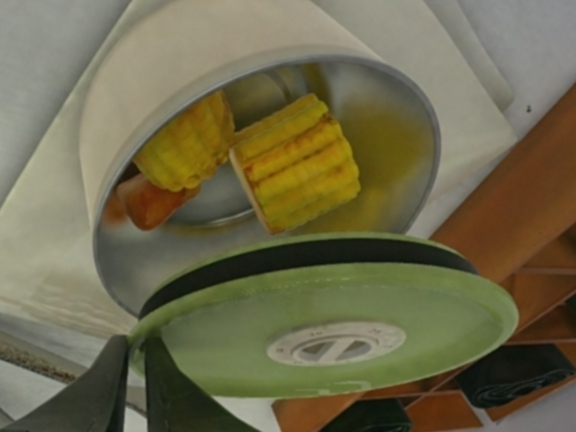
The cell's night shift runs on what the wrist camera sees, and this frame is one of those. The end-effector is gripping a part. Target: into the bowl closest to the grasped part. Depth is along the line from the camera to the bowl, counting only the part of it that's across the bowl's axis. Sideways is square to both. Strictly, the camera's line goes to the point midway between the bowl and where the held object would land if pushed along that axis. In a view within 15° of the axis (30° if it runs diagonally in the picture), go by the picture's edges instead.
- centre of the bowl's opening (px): (261, 233)
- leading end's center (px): (291, 316)
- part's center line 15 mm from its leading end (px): (297, 357)
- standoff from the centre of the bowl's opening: 20.2 mm
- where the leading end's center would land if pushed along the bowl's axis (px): (270, 274)
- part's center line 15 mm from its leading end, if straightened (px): (309, 352)
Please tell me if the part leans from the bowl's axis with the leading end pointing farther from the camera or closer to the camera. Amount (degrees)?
closer, 6°
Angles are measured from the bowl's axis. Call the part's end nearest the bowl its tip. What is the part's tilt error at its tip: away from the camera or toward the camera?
The tip is off by 6° toward the camera.
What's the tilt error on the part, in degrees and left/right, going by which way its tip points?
16° right
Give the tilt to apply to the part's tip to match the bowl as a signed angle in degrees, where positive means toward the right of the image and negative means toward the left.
-16°
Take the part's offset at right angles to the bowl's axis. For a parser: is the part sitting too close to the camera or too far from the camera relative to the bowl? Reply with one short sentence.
It is too far from the camera.
